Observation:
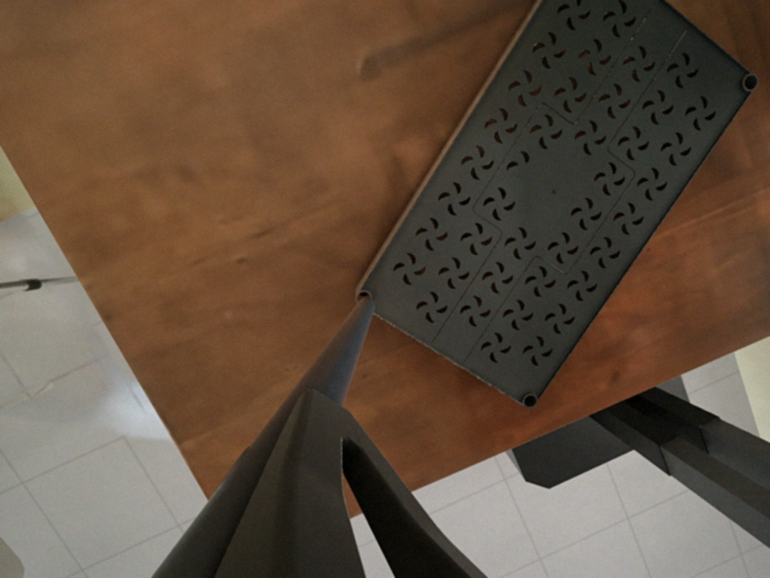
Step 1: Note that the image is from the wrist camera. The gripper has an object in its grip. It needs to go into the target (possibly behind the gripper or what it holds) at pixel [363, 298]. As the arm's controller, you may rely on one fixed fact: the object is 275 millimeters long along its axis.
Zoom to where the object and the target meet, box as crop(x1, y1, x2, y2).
crop(300, 240, 400, 340)
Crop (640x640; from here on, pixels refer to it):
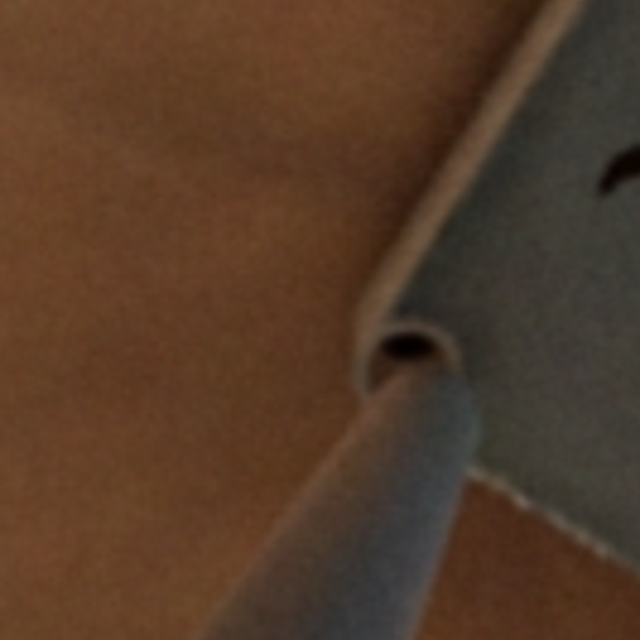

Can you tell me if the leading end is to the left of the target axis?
No

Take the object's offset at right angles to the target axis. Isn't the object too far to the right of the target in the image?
Yes

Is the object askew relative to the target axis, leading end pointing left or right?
Right

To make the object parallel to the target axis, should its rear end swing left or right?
Right

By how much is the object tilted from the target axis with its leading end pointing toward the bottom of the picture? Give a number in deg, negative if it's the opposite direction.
1.3

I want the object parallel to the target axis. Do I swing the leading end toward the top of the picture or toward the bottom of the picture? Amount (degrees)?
Up, 1.3°

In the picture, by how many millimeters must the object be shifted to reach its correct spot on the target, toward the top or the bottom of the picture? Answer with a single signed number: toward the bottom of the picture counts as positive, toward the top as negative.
-3.9 mm

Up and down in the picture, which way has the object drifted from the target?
Down

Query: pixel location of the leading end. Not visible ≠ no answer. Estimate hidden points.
[432, 407]

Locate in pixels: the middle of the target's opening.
[407, 373]

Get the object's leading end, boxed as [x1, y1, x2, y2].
[391, 365, 474, 448]

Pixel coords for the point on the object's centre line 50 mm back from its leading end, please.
[403, 463]

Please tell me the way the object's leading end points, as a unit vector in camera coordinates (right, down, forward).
[0.02, -0.09, 1.00]

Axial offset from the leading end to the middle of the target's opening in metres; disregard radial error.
Can't tell exactly when looking along the axis: probably 0.0000 to 0.0210 m. A look from the side would help.

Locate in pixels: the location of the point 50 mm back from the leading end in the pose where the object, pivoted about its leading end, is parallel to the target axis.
[435, 472]

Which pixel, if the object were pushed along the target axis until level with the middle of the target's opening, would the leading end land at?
[432, 398]
